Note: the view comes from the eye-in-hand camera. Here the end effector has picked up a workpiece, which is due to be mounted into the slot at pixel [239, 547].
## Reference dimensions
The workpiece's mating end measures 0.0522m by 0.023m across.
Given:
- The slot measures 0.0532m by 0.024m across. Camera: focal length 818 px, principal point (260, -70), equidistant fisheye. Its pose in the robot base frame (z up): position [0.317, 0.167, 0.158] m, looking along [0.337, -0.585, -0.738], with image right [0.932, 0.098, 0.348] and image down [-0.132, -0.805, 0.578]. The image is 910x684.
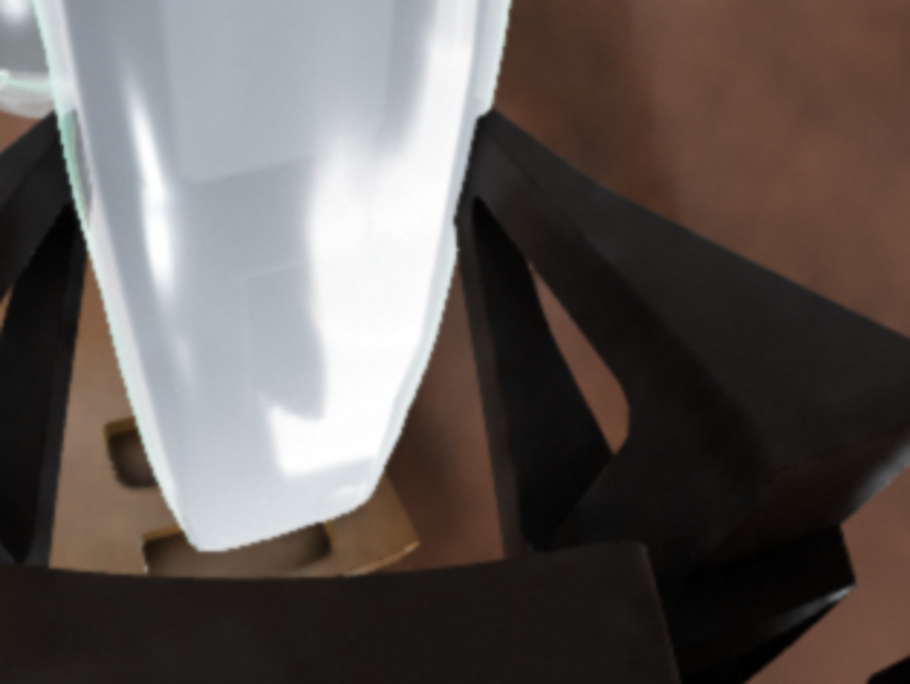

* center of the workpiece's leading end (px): (274, 499)
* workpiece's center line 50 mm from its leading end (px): (273, 422)
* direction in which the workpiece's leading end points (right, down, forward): [0.02, 0.87, 0.49]
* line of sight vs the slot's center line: 10.1 deg
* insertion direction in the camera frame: [-0.06, 0.80, 0.60]
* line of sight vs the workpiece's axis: 20.8 deg
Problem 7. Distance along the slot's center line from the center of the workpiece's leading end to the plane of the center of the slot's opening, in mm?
Unclear from nearly end-on: roughly 0 to 18 mm. A side view would help.
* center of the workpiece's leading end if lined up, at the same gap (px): (241, 538)
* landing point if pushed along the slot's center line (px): (271, 510)
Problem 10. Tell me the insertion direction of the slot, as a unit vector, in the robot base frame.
[0.05, -1.00, 0.00]
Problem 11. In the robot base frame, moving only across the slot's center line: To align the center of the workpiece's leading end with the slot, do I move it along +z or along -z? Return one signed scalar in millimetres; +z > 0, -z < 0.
7.8
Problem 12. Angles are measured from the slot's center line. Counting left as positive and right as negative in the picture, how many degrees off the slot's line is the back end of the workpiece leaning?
4.3°
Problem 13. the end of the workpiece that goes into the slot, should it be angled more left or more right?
left
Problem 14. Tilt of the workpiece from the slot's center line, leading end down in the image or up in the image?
down
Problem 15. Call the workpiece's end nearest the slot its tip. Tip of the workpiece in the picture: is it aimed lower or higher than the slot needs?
lower
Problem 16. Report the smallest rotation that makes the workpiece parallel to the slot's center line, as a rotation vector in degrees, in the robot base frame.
[9, 0, -1]
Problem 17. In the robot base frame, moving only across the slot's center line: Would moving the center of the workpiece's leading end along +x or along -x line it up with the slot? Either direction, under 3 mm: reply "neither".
-x
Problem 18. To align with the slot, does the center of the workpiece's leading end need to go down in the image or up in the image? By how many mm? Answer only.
down, 11.5 mm
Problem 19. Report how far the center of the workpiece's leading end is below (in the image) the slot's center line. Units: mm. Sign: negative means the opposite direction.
-11.5
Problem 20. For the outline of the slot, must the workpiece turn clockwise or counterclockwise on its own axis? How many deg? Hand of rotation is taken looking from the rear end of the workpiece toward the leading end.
counterclockwise, 1.3 deg
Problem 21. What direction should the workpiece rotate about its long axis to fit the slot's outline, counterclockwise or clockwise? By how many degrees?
counterclockwise, 1.3 deg
